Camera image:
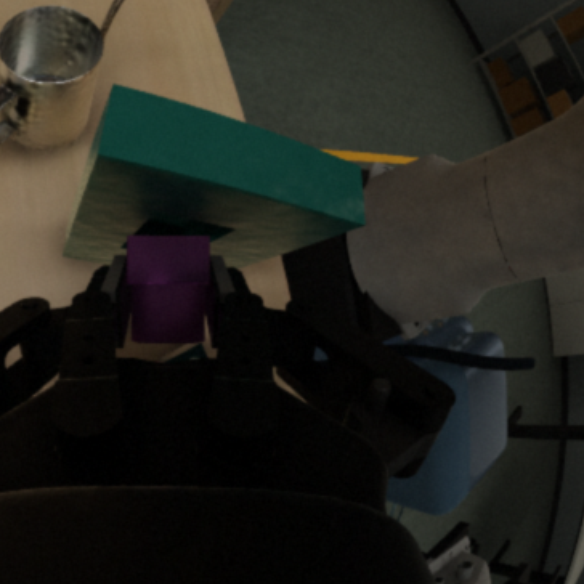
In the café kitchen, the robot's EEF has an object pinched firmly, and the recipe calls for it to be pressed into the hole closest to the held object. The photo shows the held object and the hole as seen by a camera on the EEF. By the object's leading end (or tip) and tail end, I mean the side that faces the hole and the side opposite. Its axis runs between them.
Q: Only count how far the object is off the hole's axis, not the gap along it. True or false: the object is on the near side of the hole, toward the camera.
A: True

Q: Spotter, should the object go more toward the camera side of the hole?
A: No

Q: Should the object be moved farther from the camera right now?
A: Yes

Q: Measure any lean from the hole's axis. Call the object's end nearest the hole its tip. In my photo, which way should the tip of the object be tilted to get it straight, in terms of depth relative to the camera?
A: Away from the camera

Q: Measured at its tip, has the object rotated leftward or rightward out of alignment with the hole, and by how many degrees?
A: Leftward, 6°
